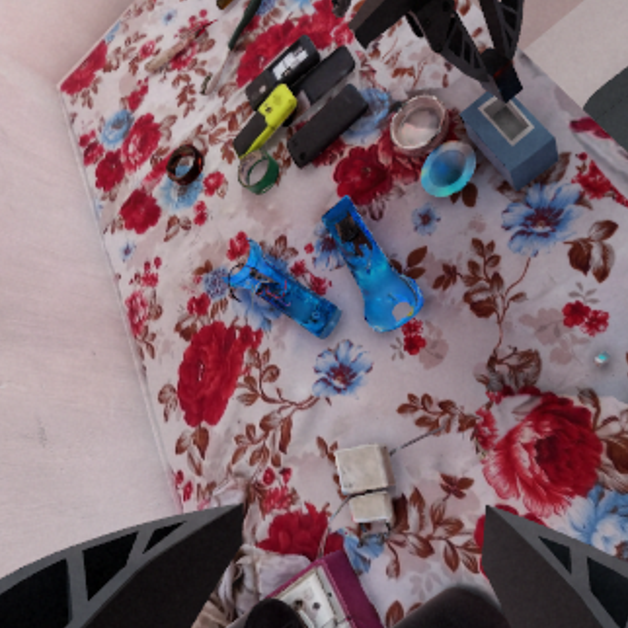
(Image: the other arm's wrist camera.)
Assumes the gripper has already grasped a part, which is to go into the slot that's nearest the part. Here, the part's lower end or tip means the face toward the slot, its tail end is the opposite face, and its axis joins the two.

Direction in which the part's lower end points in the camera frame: [0.57, 0.49, 0.66]
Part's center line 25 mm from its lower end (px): (491,61)
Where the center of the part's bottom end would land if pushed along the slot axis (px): (511,117)

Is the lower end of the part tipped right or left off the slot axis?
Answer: Right

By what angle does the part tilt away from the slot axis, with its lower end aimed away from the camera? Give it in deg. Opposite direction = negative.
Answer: -21

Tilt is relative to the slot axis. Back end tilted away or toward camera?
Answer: away

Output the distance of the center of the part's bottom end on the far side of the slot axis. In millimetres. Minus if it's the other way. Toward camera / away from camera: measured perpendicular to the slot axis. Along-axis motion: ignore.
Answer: -3.1
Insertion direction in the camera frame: [0.45, 0.21, 0.87]
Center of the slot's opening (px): (506,116)
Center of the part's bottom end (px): (503,88)
